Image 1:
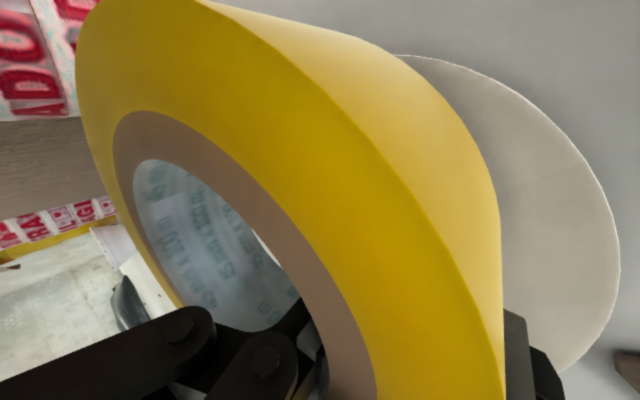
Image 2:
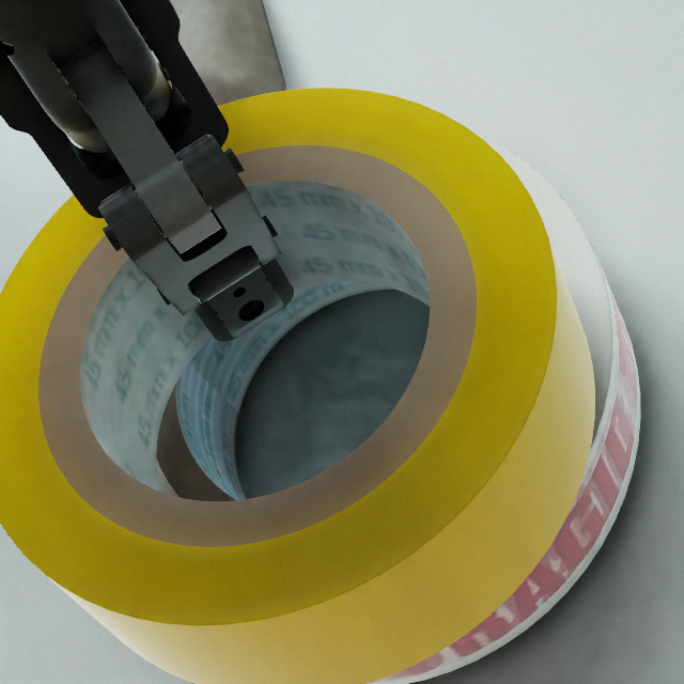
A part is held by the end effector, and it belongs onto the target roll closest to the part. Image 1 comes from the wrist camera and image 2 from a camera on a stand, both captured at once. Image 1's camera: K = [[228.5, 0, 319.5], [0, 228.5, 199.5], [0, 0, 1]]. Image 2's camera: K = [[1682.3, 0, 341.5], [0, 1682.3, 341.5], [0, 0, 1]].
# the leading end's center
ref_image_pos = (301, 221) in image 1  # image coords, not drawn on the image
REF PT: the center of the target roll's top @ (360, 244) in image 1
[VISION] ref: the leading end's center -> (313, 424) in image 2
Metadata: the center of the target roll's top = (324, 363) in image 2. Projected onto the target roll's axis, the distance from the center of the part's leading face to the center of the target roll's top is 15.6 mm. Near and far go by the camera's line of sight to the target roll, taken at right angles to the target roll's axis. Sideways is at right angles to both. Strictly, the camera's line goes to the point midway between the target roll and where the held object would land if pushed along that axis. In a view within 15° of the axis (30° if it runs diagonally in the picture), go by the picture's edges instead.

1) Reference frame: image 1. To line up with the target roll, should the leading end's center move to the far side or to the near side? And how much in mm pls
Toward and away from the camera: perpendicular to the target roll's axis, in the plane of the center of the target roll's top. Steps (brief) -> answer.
Image 1: leading end at (301, 221), target roll at (360, 244)
Image 2: leading end at (313, 424), target roll at (324, 363)
Let g be the gap along the axis, d the offset away from image 1's camera, and s the offset downward in image 1
s ≈ -22.1 mm
In image 1 it looks 11.4 mm out along the axis: 0.68 g + 0.72 d + 0.11 s = 11.4
In image 2 it looks -9.1 mm out along the axis: 0.51 g - 0.55 d + 0.66 s = -9.1
Solving: g = 15.6 mm, d = 4.5 mm
So: near side, 4.5 mm
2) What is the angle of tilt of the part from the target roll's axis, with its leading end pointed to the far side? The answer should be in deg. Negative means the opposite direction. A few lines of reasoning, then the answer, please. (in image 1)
If it were straight, the part would be seen about 52° from end-on
It's seen about 51° from end-on
Its tail end leans 52 - 51 = 1° to the near side, so its leading end points to the far side
So: +1
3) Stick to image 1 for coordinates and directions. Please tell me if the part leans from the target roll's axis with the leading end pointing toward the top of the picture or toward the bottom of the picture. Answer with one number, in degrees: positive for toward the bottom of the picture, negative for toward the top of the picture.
-6
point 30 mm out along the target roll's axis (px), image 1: (316, 284)
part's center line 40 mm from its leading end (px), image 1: (217, 288)
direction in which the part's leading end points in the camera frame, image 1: [0.55, -0.41, 0.72]
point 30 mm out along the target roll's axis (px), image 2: (281, 311)
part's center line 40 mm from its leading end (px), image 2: (252, 336)
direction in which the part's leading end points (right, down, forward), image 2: [0.31, 0.50, 0.81]
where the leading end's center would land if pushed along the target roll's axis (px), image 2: (335, 448)
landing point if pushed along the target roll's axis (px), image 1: (324, 208)
